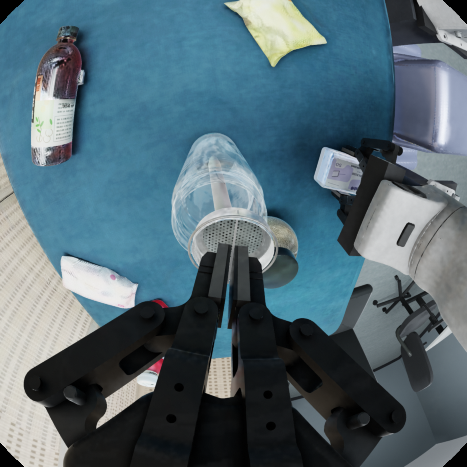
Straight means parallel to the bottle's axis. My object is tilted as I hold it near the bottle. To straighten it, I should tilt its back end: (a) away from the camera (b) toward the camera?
b
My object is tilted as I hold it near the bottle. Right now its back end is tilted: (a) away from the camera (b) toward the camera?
a
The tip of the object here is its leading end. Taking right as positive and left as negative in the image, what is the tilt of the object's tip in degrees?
6°
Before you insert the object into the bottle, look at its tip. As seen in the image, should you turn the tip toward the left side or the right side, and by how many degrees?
The left side, 6 degrees
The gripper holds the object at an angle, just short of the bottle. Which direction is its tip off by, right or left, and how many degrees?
Right, 6 degrees
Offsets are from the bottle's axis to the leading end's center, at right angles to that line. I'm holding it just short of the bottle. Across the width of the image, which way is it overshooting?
To the right.
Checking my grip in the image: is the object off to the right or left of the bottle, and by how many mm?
Right, 6.6 mm
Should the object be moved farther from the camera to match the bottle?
No
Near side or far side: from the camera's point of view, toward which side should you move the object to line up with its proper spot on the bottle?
Near side
